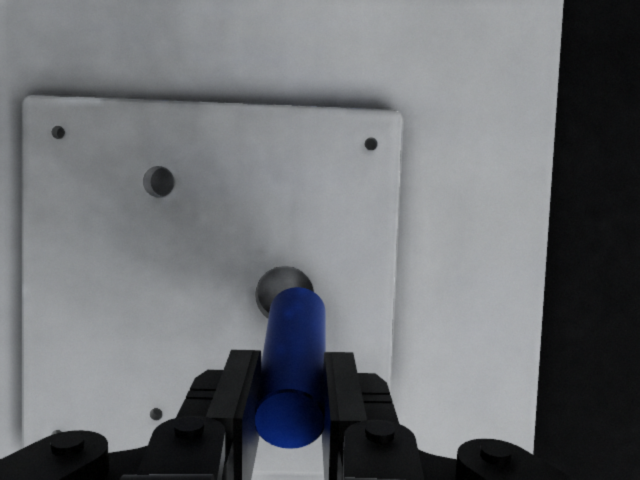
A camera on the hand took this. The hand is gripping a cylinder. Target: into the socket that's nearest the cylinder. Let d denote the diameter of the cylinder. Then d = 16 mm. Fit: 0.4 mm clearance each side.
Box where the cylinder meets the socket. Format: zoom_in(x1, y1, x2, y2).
zoom_in(150, 230, 380, 460)
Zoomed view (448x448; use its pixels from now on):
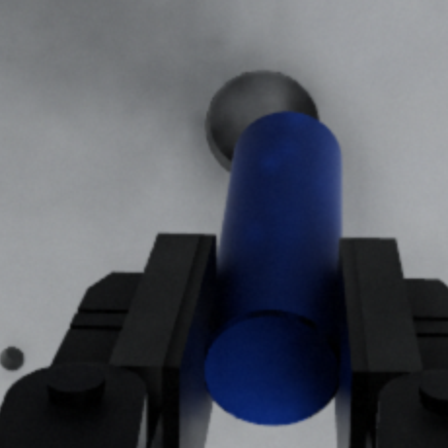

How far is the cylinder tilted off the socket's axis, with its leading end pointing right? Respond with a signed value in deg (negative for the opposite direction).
2

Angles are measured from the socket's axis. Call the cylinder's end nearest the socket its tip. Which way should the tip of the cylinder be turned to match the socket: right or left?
Left

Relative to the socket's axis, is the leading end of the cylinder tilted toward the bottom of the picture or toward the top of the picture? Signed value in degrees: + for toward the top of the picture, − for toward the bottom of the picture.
18

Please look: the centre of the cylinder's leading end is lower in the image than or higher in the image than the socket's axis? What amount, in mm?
lower, 3.7 mm

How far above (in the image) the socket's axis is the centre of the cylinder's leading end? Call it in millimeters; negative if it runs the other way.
-3.7

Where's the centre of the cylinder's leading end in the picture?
[287, 158]

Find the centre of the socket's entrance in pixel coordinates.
[262, 126]

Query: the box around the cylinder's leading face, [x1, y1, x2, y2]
[233, 110, 342, 205]

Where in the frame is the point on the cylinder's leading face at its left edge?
[233, 158]

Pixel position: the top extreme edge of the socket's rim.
[261, 70]

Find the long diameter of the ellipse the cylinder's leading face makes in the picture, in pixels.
108 px

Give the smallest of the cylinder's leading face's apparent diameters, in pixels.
95 px

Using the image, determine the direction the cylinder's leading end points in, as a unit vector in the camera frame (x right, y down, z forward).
[0.01, -0.39, 0.92]

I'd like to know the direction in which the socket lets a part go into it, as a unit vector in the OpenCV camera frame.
[-0.02, -0.09, 1.00]

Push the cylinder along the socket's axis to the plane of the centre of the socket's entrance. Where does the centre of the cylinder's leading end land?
[288, 150]

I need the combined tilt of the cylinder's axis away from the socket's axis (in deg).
18°

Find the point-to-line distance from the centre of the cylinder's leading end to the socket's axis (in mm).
5.4 mm
